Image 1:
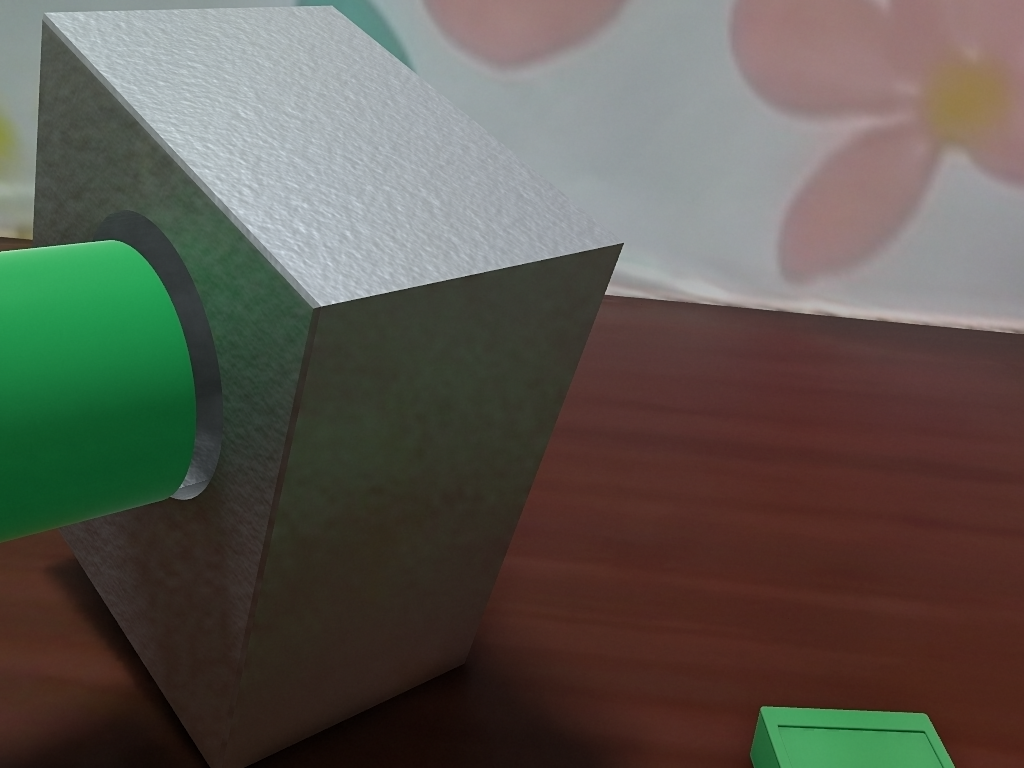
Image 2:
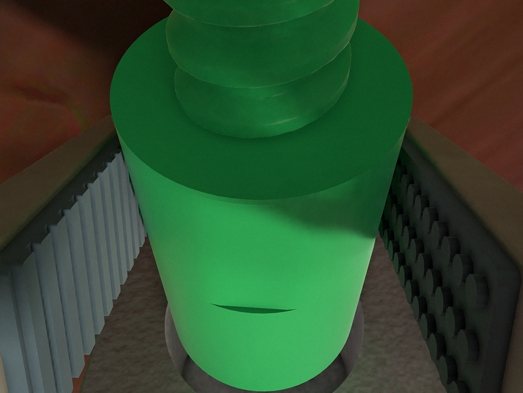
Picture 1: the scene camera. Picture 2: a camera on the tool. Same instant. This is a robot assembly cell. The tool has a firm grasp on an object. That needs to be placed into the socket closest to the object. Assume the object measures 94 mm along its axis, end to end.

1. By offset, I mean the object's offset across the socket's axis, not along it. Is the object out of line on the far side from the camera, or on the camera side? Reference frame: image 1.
On the far side from the camera, 1.0 mm.

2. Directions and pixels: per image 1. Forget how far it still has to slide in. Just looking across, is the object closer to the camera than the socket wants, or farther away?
farther away

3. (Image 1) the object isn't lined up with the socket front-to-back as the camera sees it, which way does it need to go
forward, toward the camera

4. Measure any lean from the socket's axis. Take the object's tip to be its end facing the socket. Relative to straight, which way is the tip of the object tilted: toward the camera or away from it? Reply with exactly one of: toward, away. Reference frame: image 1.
away

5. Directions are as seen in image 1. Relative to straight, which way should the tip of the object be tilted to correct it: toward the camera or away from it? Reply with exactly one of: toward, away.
toward

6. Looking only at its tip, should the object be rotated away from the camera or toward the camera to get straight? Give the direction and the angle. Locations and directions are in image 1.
Toward the camera, 2°

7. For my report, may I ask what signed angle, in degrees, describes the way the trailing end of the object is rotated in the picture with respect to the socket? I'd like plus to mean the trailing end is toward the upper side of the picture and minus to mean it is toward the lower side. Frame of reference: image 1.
+2°

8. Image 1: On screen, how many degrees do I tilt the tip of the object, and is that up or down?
2°, up

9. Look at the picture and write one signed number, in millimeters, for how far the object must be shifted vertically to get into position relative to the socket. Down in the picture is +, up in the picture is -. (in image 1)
-1.7 mm
